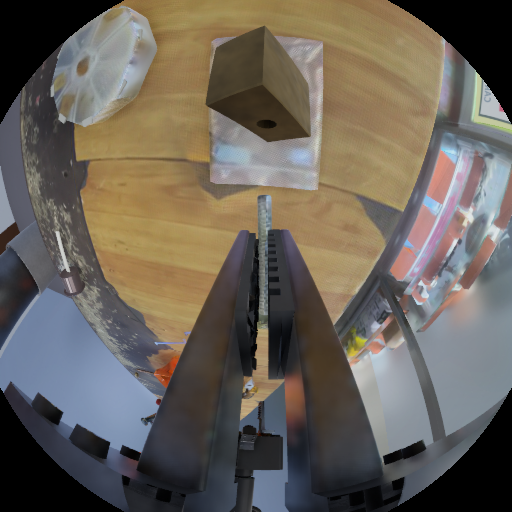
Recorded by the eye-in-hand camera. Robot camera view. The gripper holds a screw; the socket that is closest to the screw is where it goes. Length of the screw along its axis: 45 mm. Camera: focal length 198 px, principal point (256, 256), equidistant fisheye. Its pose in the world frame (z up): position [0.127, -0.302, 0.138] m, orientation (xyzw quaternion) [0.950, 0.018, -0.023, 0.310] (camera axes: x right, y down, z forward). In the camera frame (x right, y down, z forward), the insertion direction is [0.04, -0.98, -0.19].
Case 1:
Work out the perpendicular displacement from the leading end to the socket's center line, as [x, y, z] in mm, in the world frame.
[-0.1, 0.1, 0.2]
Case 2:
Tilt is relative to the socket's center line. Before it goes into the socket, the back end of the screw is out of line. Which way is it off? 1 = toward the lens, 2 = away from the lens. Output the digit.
1
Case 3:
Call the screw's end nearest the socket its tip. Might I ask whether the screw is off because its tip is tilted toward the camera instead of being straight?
No
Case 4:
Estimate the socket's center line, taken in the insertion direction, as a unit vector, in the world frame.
[0.00, 0.90, -0.43]
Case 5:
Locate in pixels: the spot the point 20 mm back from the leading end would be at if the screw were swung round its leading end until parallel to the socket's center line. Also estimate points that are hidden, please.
(261, 254)
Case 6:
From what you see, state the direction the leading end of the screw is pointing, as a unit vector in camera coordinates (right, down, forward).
[-0.01, -0.99, -0.16]
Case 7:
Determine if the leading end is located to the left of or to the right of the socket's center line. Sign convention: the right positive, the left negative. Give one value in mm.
0.1
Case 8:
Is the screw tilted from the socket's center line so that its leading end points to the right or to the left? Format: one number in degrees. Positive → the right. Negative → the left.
-3
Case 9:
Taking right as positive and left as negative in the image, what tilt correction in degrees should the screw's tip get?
3°
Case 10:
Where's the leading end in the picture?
(264, 195)
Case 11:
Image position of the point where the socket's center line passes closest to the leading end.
(263, 195)
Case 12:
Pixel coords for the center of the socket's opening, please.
(266, 124)
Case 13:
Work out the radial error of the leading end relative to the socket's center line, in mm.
0.2 mm
